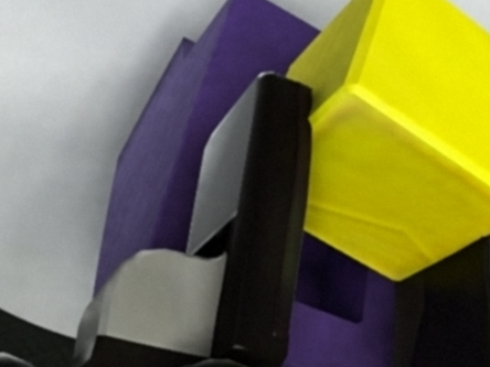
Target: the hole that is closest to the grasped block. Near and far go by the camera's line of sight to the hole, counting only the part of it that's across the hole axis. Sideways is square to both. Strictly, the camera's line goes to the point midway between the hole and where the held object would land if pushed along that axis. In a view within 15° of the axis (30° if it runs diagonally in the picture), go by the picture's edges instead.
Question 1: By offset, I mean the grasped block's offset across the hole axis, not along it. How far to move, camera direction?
2.1 mm toward the camera.
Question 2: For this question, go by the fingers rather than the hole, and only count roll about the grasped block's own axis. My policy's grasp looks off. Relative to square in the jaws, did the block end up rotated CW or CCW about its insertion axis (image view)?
CW
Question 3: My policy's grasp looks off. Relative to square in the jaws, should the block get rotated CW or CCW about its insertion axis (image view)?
CCW
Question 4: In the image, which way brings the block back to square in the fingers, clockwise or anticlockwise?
anticlockwise
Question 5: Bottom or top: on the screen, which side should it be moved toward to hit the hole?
bottom
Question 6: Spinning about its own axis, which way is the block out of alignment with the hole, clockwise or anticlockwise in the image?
It's out clockwise.
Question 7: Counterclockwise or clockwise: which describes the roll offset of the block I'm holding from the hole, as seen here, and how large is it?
Clockwise, 7°.
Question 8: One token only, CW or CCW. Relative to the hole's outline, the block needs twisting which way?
CCW
